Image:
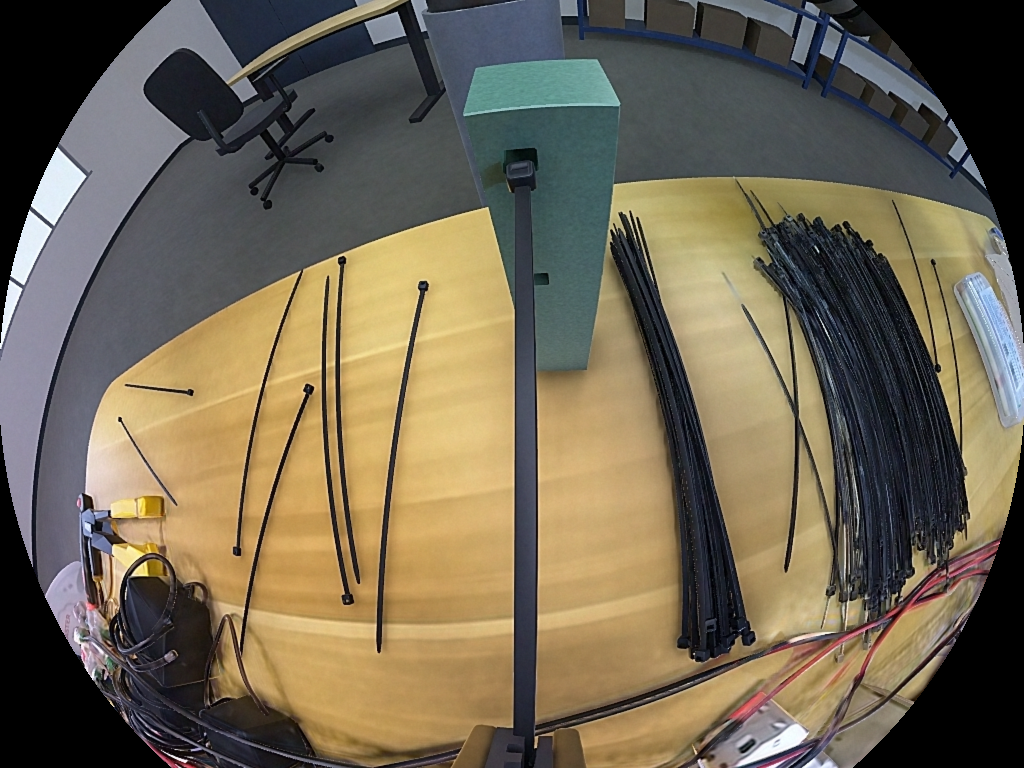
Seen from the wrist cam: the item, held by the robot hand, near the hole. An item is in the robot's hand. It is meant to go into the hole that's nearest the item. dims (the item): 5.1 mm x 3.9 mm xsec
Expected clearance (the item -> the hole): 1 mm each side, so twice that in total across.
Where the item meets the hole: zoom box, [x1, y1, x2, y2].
[460, 110, 610, 260]
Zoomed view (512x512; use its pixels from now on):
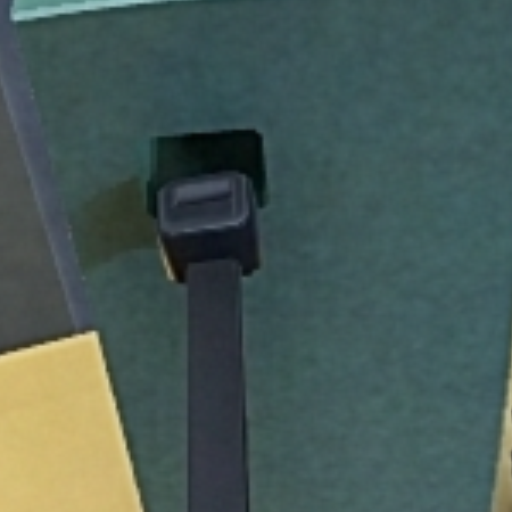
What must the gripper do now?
Turn the item 5.1 degrees clockwise, as seen from its tail end. Then slide it straight in.
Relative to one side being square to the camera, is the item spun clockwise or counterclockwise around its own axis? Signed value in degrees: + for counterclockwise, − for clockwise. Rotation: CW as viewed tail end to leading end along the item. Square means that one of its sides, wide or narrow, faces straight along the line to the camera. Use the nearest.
+10.6
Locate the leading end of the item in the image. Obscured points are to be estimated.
[209, 198]
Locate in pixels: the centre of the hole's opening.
[202, 174]
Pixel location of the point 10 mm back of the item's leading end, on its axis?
[212, 314]
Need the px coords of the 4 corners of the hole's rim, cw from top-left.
[132, 139], [261, 128], [269, 208], [148, 218]
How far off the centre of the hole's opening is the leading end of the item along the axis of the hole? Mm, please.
2.5 mm
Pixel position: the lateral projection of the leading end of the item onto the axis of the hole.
[202, 198]
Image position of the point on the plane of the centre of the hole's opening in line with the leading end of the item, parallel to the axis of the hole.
[209, 174]
